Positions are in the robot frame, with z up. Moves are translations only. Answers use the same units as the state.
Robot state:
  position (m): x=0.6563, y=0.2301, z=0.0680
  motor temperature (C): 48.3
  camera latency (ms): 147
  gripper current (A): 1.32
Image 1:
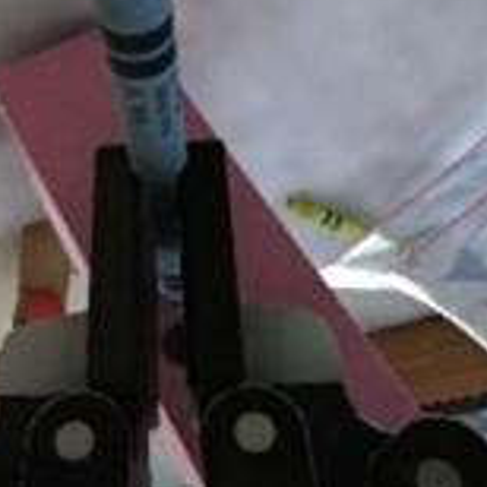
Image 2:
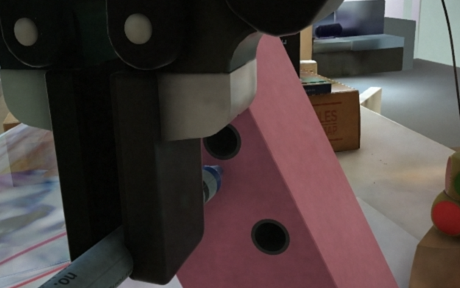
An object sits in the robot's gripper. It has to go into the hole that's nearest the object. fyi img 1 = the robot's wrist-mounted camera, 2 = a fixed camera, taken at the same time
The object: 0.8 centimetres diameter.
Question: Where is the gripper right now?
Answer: x=0.6563, y=0.2301, z=0.0680
